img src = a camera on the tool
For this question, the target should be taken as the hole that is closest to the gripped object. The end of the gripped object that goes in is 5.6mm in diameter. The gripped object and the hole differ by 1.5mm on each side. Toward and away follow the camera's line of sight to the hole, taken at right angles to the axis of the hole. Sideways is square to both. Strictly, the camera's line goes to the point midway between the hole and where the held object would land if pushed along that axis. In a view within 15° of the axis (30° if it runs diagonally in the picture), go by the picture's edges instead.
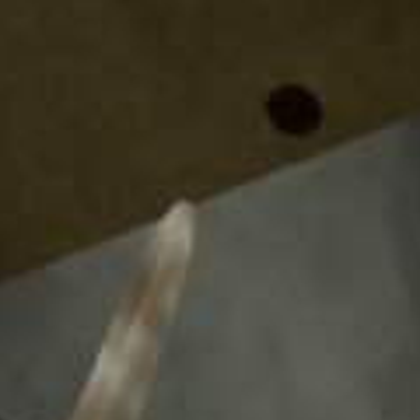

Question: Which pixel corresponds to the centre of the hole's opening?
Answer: (293, 110)
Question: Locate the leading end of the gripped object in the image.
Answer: (184, 209)
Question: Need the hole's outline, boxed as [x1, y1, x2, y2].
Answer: [265, 84, 322, 136]
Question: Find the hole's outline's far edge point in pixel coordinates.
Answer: (281, 131)
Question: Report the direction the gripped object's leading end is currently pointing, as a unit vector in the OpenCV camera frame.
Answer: [0.13, -0.15, 0.98]
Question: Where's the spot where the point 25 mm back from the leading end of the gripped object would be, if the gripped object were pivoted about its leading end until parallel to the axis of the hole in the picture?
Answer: (116, 318)
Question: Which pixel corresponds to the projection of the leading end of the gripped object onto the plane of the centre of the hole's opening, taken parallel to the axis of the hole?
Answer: (250, 103)
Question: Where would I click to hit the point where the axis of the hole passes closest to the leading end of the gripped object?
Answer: (232, 218)
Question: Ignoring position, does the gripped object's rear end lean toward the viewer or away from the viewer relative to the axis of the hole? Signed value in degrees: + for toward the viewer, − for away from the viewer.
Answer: 19
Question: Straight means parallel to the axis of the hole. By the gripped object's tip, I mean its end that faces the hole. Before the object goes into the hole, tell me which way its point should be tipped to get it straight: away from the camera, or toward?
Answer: Toward
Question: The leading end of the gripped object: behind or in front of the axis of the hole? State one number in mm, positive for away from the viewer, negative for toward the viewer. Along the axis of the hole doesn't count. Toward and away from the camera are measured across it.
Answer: 2.8
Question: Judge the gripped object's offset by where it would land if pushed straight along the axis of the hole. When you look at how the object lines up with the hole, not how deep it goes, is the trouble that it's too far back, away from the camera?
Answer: Yes
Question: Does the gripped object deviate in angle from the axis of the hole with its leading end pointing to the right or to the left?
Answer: Left
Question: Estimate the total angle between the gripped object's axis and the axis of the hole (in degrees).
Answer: 19°
